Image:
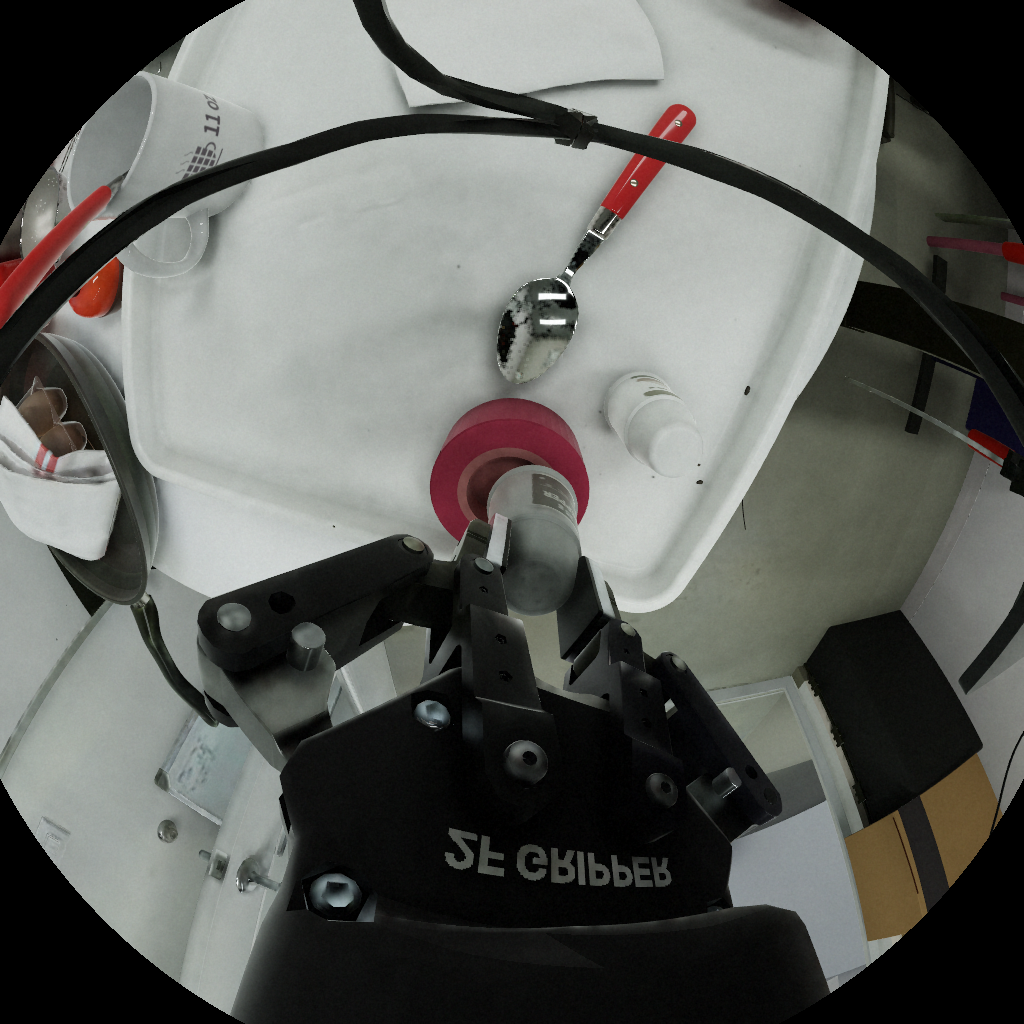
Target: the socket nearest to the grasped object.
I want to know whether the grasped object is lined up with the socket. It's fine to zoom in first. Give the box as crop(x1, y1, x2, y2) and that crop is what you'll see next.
crop(370, 420, 650, 700)
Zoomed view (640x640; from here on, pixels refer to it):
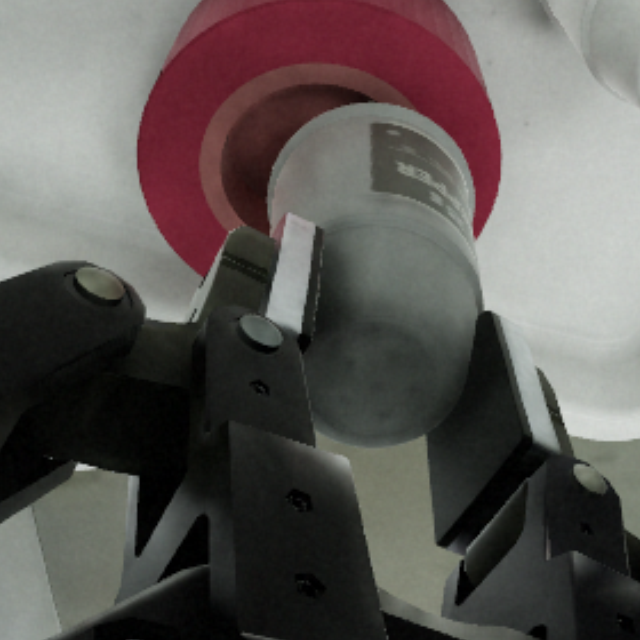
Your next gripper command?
Tilt the grasped object's back end 10.0° to the far side, pivoting on its leading end. Shift the grasped object 12 mm left and 3 mm to the far side. Then push it straight in.
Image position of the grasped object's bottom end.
(370, 200)
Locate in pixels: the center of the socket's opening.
(318, 173)
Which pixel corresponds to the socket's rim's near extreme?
(318, 83)
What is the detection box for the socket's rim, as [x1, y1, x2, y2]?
[220, 83, 415, 253]
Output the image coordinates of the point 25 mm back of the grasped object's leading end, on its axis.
(371, 248)
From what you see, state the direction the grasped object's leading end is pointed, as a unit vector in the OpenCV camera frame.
[0.04, -0.38, 0.93]
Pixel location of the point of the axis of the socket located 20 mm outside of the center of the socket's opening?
(314, 219)
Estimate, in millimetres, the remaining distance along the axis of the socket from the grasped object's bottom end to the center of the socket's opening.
17 mm
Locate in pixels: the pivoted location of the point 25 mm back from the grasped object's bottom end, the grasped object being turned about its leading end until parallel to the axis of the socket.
(372, 267)
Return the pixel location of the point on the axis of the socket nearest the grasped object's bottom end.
(315, 210)
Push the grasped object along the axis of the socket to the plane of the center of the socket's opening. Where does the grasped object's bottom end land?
(369, 163)
